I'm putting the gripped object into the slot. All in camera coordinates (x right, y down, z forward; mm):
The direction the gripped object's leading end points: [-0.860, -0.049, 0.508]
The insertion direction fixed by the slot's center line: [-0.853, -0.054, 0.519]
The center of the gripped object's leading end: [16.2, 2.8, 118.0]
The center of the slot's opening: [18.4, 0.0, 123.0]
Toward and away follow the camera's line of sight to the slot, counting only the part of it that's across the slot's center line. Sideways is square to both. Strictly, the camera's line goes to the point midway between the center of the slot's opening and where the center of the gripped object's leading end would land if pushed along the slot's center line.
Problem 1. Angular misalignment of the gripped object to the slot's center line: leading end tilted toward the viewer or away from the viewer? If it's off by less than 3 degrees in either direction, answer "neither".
neither
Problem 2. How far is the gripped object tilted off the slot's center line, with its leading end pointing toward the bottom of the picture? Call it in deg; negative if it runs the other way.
0.3
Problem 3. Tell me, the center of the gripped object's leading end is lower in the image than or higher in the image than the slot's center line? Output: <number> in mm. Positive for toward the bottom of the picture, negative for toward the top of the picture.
3
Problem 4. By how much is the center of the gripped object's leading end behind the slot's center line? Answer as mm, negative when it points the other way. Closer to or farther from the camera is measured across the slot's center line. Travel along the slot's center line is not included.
-5
